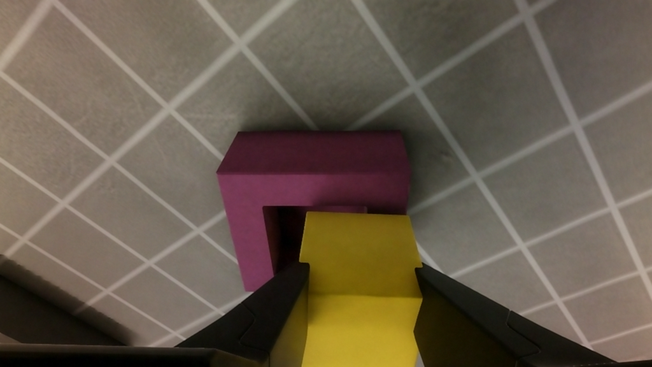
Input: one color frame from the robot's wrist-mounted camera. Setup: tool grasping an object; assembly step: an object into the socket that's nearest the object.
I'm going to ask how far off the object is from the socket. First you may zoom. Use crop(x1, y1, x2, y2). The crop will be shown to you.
crop(180, 27, 520, 367)
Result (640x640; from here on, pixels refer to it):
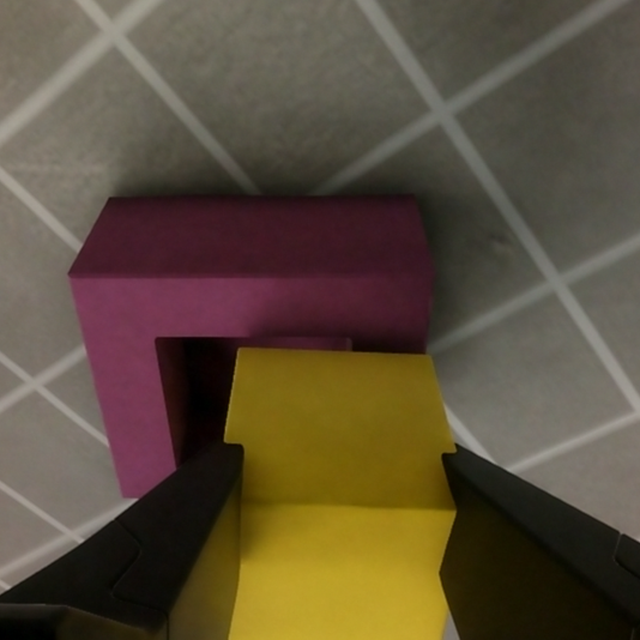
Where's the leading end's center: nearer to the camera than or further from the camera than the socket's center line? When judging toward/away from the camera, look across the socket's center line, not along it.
nearer
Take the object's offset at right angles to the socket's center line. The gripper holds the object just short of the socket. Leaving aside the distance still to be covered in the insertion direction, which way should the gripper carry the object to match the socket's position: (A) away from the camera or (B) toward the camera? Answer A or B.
A
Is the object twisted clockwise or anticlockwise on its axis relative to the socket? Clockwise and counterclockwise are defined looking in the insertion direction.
clockwise
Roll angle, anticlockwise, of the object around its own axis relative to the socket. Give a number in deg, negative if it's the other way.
-2.9
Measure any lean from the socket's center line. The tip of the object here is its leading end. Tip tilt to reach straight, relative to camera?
3.8° toward the camera.
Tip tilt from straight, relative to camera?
3.8° away from the camera.
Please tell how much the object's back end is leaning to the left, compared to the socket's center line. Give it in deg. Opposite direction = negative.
-0.3
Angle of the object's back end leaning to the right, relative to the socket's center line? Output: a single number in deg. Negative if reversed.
0.3
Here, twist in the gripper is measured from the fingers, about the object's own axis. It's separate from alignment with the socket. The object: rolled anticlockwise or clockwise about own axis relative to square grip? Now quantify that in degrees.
anticlockwise, 0.9 deg
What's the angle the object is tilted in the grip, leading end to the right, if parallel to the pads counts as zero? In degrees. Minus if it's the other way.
2.2
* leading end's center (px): (330, 424)
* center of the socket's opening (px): (258, 411)
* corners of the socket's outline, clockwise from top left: (153, 336), (355, 337), (349, 476), (176, 474)
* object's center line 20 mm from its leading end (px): (333, 507)
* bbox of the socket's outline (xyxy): [153, 336, 355, 476]
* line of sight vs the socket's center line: 44.4 deg
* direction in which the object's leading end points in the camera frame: [0.04, -0.51, 0.86]
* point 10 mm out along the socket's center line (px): (254, 450)
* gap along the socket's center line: 0.4 cm
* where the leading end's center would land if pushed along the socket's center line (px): (329, 410)
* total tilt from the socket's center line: 3.8 deg
